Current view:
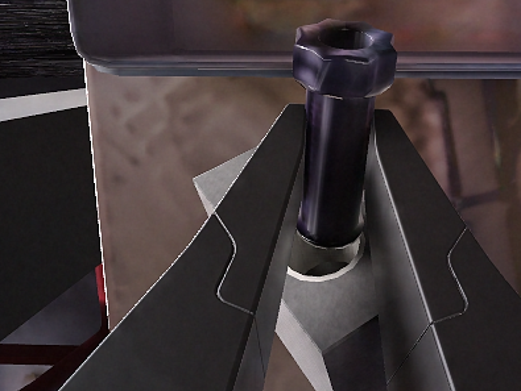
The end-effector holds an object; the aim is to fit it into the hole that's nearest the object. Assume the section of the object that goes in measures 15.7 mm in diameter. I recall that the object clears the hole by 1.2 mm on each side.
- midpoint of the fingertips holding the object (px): x=344, y=116
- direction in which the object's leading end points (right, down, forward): [-0.07, 0.79, 0.62]
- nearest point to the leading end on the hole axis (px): x=318, y=236

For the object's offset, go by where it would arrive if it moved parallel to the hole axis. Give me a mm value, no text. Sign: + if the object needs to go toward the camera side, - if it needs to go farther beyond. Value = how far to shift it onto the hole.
2.3

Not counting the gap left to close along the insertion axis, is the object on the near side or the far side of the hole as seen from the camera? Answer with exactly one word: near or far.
far
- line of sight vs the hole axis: 42°
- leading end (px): x=329, y=226
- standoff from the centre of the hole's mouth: 2.9 mm
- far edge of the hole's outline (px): x=314, y=217

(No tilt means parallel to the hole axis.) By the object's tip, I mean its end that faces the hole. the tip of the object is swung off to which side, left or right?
left

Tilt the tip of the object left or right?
Right
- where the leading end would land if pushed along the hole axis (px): x=331, y=234
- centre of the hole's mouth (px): x=320, y=245

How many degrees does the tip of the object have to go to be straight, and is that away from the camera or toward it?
4°, away from the camera
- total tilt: 14°
